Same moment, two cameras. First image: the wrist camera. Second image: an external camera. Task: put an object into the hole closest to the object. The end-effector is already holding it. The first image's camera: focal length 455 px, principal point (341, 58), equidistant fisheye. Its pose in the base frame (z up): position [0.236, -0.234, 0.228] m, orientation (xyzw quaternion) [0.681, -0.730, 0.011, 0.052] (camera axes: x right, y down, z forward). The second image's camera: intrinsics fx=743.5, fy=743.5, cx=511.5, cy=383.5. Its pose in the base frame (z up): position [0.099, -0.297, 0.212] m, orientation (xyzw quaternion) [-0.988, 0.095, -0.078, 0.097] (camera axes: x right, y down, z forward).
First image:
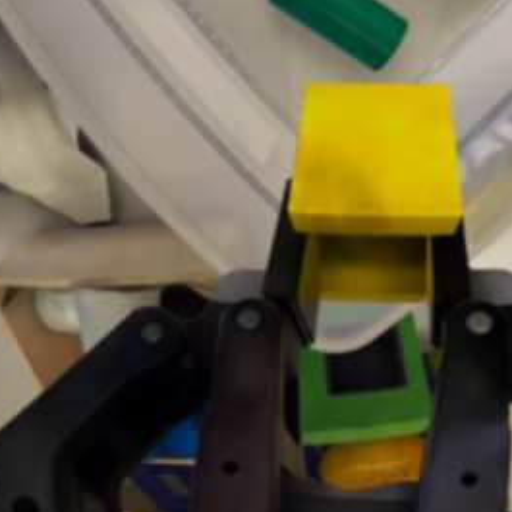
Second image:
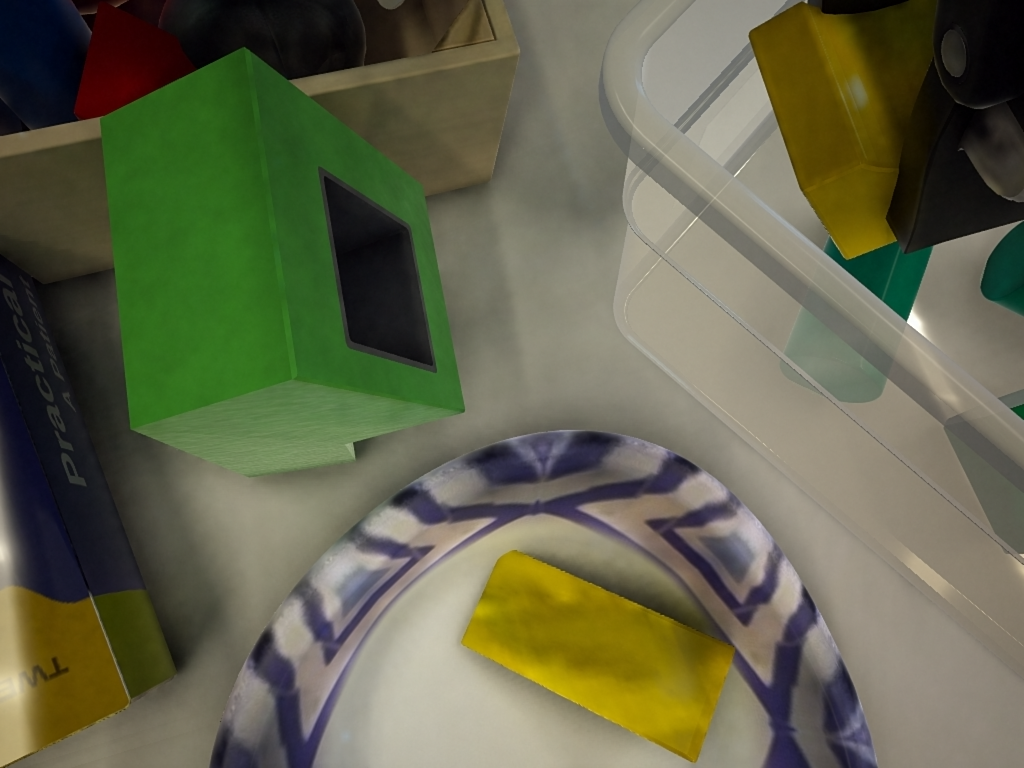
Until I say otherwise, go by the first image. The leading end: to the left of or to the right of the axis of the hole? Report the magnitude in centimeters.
0.03 cm right
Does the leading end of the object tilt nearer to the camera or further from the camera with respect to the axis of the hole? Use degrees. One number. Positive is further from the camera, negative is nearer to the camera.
+13
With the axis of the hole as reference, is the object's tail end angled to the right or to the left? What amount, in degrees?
0°
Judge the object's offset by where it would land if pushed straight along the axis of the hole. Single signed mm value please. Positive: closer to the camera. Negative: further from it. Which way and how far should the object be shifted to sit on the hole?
4.4
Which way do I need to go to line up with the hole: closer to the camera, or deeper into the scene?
Closer to the camera.
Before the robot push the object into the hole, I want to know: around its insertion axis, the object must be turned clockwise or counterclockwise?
Counterclockwise
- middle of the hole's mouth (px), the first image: (364, 356)
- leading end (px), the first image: (372, 254)
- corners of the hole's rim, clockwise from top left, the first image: (324, 328), (394, 321), (406, 385), (330, 393)
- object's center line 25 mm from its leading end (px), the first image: (373, 219)
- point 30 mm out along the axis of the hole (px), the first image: (366, 329)
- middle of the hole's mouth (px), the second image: (382, 278)
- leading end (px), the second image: (798, 153)
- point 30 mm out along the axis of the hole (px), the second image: (529, 227)
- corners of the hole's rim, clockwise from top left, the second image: (323, 174), (408, 229), (433, 366), (350, 341)
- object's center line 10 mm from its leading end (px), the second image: (862, 122)
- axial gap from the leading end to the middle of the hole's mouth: 7.54 cm
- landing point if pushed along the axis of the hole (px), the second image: (395, 289)
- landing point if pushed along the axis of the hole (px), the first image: (365, 347)
